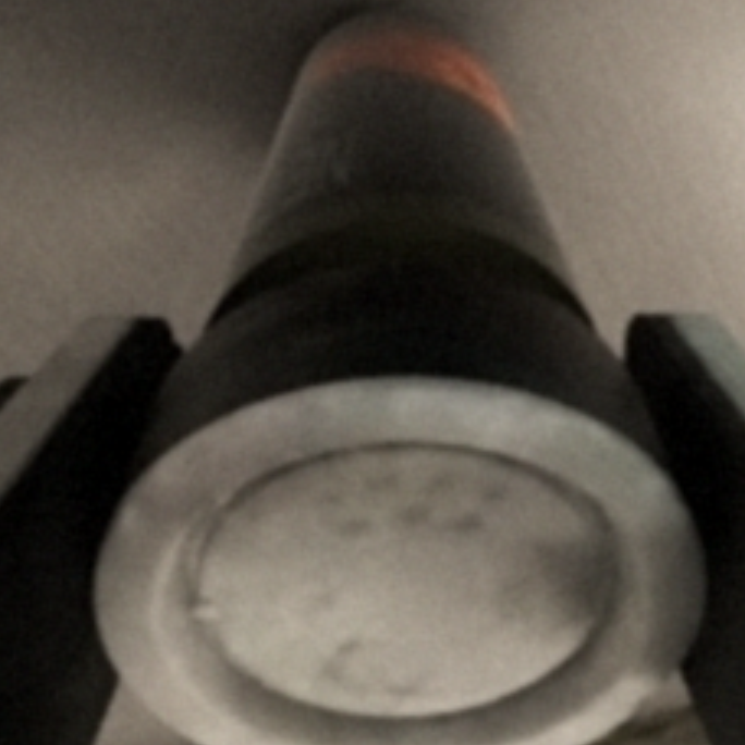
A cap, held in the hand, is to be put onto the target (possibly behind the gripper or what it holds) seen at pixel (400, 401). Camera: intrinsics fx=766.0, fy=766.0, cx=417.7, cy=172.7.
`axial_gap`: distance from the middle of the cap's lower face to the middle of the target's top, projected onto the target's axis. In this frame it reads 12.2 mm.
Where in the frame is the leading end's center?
(400, 472)

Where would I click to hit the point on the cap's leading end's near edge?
(401, 261)

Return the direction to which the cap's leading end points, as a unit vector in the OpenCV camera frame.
[-0.03, -0.44, 0.90]

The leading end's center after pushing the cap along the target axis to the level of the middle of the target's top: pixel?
(400, 375)

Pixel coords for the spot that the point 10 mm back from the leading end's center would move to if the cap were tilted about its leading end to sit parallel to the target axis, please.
(399, 582)

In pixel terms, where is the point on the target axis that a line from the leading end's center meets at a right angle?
(400, 501)

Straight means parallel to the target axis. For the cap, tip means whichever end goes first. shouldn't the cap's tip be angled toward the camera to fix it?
no

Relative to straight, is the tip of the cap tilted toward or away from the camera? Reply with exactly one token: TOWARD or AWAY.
TOWARD

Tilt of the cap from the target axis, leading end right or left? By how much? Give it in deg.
Left, 1°

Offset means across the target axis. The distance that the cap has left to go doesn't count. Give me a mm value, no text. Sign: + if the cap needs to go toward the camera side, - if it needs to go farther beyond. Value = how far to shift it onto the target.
-3.2

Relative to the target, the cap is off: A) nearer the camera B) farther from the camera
A
